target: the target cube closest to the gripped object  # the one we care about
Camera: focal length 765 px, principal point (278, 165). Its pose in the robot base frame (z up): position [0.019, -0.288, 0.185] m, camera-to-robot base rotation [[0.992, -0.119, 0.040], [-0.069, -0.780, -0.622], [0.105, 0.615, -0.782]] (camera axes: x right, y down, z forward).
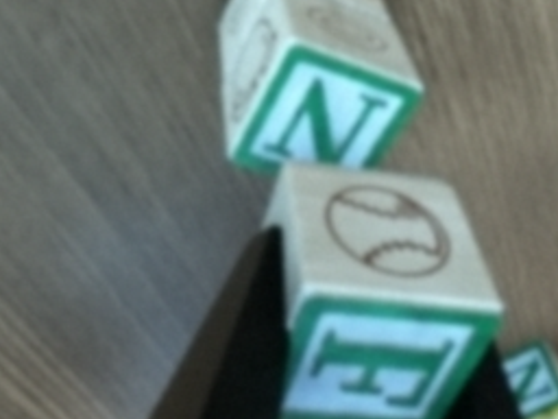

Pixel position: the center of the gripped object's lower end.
(343, 232)
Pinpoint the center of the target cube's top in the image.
(325, 127)
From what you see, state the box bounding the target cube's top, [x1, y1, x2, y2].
[228, 42, 425, 199]
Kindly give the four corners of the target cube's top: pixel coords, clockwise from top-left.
(291, 42), (425, 92), (353, 199), (228, 161)
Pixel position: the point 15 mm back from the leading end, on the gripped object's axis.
(358, 296)
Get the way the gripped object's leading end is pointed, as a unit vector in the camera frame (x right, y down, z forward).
[-0.10, -0.62, 0.78]
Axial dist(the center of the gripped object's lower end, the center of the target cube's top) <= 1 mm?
No
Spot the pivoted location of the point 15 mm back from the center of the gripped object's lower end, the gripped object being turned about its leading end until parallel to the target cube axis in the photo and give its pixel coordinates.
(359, 296)
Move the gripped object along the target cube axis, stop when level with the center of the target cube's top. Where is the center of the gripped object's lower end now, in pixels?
(321, 147)
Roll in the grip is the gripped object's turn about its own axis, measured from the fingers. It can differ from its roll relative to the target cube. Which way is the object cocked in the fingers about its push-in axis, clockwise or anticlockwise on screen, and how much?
anticlockwise, 12°
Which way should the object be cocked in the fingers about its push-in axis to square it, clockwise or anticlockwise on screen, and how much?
clockwise, 12°
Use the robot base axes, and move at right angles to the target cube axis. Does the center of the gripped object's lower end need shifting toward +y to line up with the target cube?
Yes
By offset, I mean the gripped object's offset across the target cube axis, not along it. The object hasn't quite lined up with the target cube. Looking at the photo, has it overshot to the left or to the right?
It has overshot to the left.
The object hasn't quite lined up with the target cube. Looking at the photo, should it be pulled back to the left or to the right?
It should be pulled back to the right.
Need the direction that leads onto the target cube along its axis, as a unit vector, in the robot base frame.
[0.00, 0.00, -1.00]
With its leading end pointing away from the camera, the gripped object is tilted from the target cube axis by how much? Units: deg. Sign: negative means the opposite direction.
0
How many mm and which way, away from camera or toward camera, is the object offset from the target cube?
4.6 mm away from the camera.
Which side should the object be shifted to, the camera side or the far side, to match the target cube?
The camera side, 4.6 mm.
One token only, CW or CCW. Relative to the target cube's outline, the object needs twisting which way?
CW
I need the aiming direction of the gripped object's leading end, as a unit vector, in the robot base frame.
[0.01, 0.00, -1.00]
